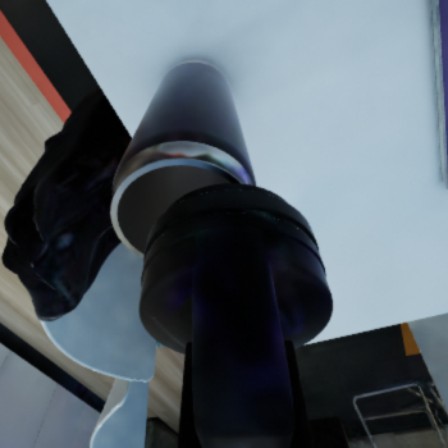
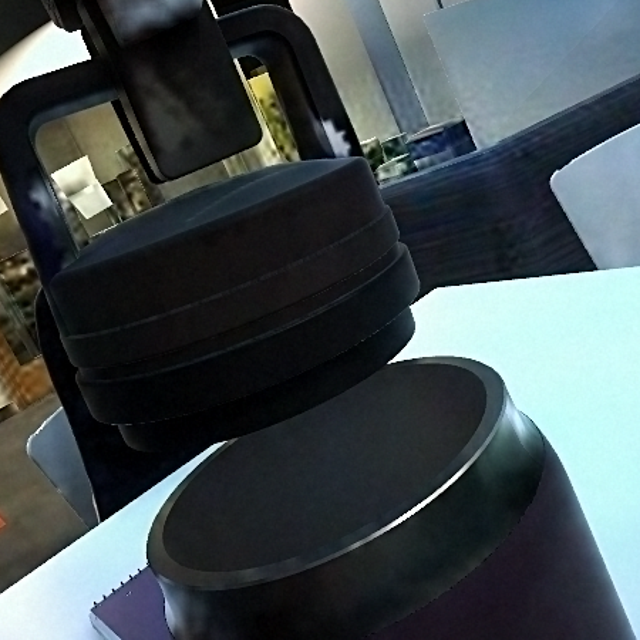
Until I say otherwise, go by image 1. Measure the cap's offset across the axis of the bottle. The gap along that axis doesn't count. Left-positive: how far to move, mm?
23.4 mm

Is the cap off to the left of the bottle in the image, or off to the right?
It's off to the right.

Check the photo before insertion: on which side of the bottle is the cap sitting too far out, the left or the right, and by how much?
The right, 23.4 mm

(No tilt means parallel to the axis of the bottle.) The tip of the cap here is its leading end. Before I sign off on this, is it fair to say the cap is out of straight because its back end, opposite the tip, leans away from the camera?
Yes

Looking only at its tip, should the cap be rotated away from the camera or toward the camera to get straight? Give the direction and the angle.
Away from the camera, 4°

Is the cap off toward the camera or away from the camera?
toward the camera

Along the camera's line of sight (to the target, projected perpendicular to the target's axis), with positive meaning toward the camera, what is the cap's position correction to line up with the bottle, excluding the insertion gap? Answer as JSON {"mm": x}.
{"mm": -1.6}

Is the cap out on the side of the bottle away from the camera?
No
